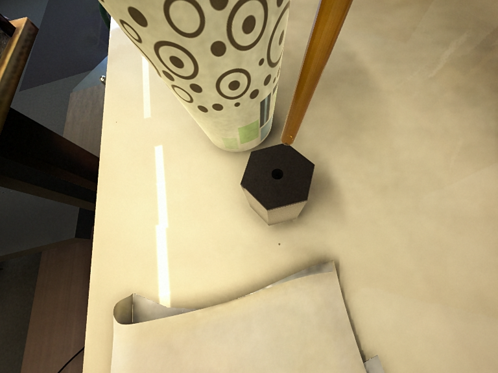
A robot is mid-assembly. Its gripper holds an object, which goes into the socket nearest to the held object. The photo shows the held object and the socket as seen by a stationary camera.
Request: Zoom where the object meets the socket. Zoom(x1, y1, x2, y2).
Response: zoom(220, 60, 360, 200)
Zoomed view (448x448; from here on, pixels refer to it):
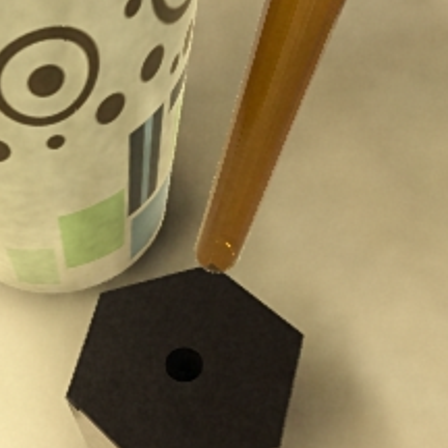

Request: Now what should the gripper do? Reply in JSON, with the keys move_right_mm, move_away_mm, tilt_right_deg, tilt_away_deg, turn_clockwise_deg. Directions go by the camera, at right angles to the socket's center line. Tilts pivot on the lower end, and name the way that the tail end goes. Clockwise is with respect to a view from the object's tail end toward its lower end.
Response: {"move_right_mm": -2.7, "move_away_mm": 0.6, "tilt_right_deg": -7, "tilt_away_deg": 0, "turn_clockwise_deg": 0}
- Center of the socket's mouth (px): [184, 364]
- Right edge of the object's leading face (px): [238, 259]
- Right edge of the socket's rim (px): [203, 366]
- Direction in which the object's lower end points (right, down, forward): [0.00, 0.34, 0.94]
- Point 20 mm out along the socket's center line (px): [187, 295]
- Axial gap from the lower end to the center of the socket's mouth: 29.1 mm
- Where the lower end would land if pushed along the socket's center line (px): [201, 369]
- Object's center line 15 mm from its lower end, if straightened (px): [228, 149]
